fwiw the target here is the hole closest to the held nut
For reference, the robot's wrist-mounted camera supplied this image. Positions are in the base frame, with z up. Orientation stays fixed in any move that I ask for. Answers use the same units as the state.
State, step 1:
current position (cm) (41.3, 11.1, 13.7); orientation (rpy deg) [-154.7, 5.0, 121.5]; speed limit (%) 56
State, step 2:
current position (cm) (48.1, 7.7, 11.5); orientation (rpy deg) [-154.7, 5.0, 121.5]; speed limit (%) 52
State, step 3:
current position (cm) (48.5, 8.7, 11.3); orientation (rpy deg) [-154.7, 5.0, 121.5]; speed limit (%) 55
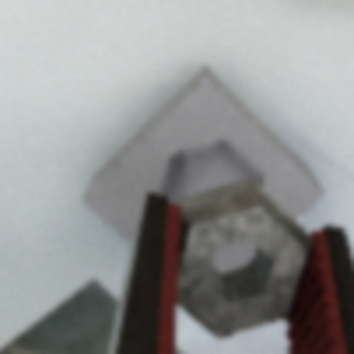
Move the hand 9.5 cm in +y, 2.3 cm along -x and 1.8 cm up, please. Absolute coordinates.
(46.2, 18.2, 13.1)
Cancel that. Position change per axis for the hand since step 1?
(7.2, -2.4, -2.4)
